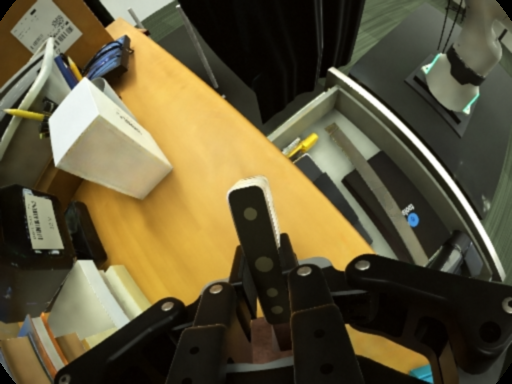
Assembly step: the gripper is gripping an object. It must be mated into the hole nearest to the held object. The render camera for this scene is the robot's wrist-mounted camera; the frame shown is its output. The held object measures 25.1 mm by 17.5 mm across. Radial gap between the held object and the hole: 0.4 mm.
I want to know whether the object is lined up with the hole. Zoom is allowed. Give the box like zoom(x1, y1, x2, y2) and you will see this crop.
zoom(140, 114, 410, 384)
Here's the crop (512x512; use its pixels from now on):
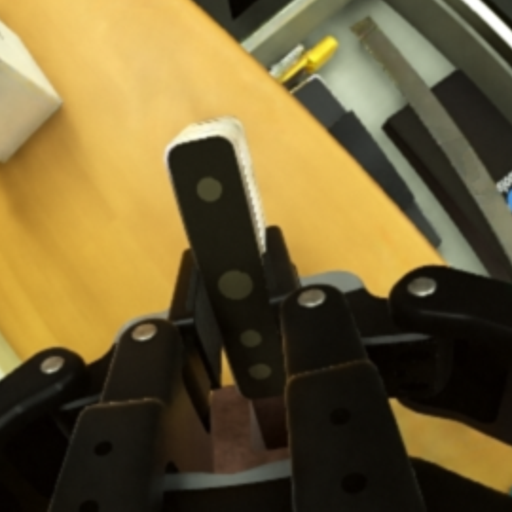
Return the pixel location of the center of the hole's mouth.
(278, 418)
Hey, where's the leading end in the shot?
(268, 372)
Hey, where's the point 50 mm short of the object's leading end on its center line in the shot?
(232, 238)
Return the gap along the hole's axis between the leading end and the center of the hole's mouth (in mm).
14.4 mm
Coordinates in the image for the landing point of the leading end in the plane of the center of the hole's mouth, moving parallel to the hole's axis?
(275, 400)
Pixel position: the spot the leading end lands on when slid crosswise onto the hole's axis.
(270, 390)
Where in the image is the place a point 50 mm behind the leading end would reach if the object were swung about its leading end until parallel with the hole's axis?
(234, 238)
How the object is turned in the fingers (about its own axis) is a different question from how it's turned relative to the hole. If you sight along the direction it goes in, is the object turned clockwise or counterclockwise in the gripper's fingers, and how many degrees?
Clockwise, 5 degrees
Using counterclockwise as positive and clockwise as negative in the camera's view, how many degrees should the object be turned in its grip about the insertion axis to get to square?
+5°
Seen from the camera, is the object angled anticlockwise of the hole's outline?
No
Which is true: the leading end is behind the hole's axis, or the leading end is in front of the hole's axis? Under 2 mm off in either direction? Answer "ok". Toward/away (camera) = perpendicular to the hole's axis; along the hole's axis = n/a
Behind
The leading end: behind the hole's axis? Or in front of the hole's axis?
Behind
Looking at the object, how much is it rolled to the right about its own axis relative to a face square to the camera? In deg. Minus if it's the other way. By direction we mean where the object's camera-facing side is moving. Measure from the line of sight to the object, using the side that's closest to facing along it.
-10
